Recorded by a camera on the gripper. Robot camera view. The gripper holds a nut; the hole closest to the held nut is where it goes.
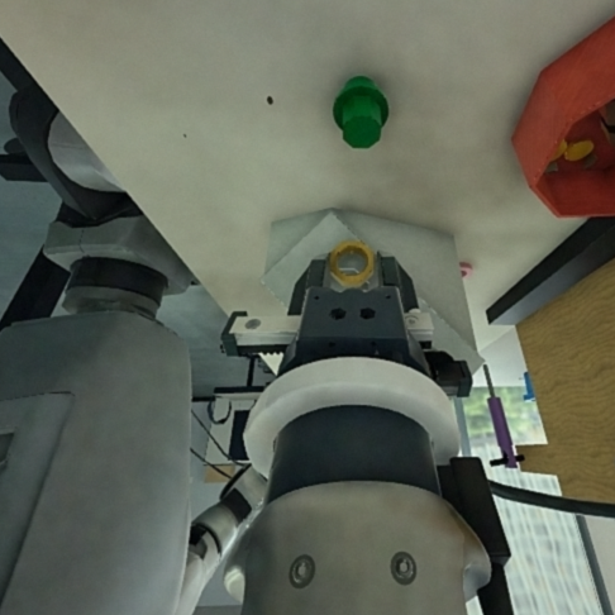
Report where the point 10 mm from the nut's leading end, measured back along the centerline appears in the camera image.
(351, 260)
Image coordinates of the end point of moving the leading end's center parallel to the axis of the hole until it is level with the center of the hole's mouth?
(351, 267)
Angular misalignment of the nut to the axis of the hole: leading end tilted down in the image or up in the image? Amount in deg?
down, 14.0 degrees
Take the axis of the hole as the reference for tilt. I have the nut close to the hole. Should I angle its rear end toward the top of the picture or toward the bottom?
Bottom
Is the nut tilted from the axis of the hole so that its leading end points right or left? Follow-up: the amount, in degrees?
right, 1.8 degrees
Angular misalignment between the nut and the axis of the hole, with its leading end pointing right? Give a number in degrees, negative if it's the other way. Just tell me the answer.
1.8
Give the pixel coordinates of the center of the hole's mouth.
(344, 293)
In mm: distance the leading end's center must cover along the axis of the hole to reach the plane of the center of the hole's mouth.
Hard to tell from nearly end-on: about 0 to 10 mm. A look from the side would help.
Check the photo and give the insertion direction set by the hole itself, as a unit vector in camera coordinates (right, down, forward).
[-0.02, 0.15, 0.99]
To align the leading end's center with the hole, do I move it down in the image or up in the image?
down
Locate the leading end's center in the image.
(352, 266)
